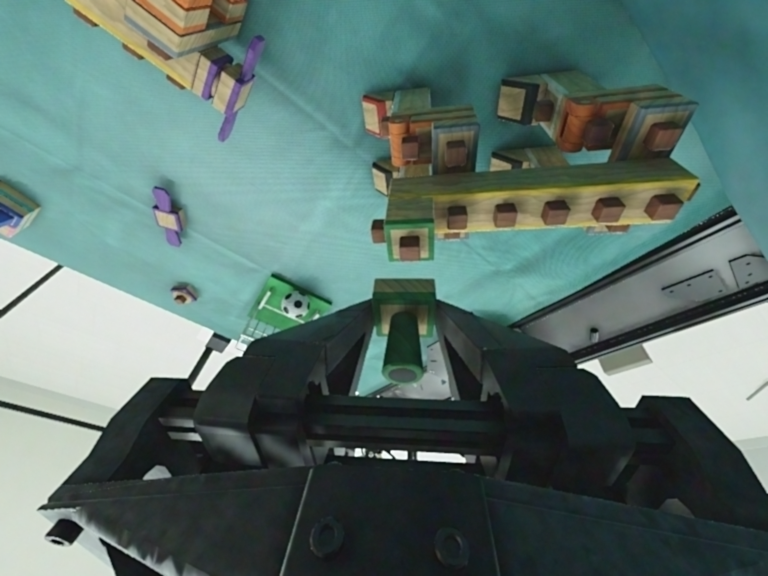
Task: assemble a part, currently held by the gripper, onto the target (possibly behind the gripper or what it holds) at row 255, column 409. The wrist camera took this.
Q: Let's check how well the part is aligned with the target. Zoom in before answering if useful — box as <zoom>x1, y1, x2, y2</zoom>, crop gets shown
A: <zoom>340, 220, 500, 380</zoom>
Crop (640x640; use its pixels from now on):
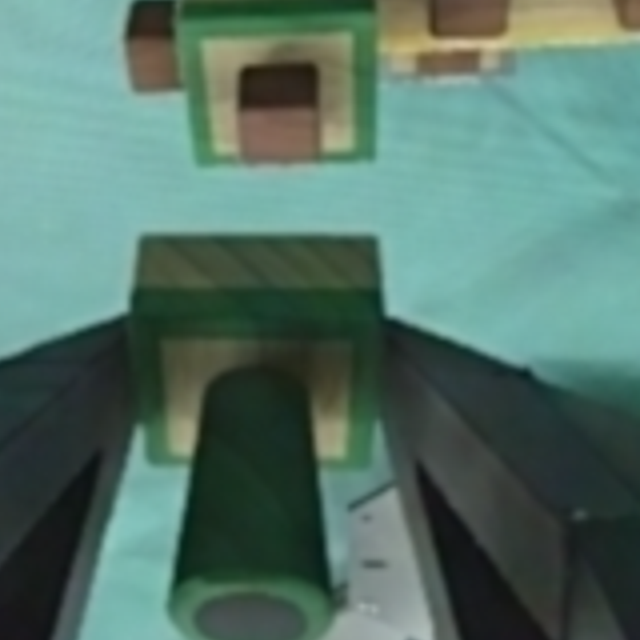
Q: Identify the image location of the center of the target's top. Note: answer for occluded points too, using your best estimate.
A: (278, 140)
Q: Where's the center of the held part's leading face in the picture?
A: (258, 311)
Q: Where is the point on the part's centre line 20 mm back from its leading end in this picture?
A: (255, 427)
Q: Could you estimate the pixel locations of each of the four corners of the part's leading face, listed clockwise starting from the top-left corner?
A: (136, 227), (381, 228), (368, 386), (153, 383)
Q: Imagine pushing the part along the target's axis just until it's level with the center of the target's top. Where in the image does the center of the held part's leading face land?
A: (267, 149)
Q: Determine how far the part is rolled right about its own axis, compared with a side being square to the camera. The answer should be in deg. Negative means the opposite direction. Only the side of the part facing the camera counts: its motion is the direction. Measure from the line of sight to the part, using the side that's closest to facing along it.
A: -2
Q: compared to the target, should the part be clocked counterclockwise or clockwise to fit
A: counterclockwise
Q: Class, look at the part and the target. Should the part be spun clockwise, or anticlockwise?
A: anticlockwise
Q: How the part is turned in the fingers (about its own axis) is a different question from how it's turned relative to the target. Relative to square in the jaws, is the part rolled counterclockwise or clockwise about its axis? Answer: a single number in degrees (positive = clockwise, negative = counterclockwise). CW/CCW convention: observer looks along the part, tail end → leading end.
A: 0
